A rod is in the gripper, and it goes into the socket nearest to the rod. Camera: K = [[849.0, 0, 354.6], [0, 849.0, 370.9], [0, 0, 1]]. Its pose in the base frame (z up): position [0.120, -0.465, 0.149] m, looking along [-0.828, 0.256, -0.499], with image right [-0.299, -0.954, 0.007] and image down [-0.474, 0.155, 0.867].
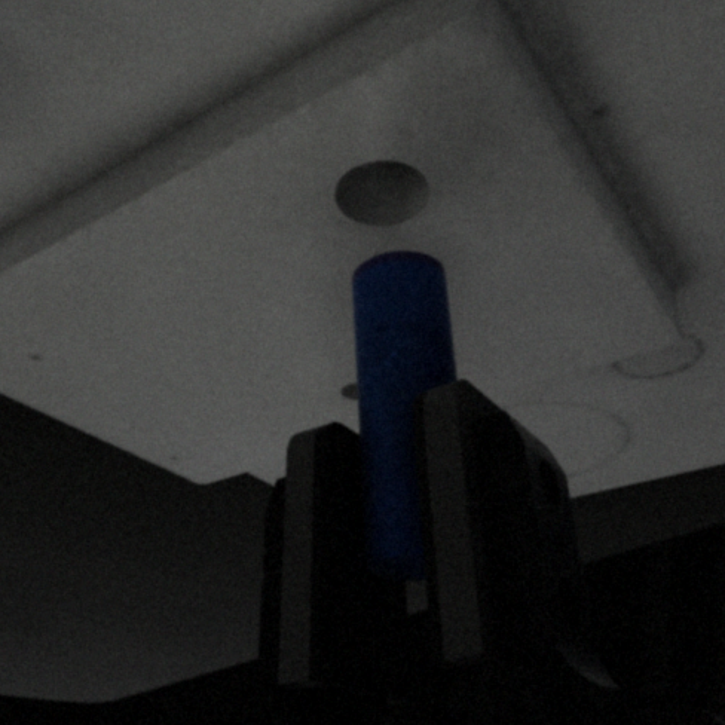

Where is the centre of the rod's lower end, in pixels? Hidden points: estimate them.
(398, 274)
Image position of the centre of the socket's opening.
(382, 195)
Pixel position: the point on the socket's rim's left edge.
(334, 197)
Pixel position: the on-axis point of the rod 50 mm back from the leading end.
(420, 557)
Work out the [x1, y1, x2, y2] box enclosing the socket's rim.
[335, 161, 429, 226]
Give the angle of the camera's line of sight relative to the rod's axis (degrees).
54 deg
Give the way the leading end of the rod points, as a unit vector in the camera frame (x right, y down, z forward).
[-0.04, -0.87, 0.49]
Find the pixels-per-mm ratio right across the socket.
5.6
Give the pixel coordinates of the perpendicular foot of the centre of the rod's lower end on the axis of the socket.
(384, 266)
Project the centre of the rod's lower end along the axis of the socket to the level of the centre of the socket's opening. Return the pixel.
(395, 205)
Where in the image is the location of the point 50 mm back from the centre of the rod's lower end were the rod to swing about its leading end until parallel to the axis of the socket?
(409, 557)
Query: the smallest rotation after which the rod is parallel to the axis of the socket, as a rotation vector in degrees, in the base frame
[-2, 1, 0]
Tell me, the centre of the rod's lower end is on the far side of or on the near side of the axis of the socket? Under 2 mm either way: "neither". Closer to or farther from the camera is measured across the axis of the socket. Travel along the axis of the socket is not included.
Far side
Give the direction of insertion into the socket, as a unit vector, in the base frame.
[0.00, 0.00, -1.00]
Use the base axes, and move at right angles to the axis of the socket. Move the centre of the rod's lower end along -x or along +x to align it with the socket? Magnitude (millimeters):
+x, 3.2 mm
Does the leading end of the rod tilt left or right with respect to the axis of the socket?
Left
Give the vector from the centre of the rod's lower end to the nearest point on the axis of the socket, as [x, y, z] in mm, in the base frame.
[3.2, 1.5, 0.0]
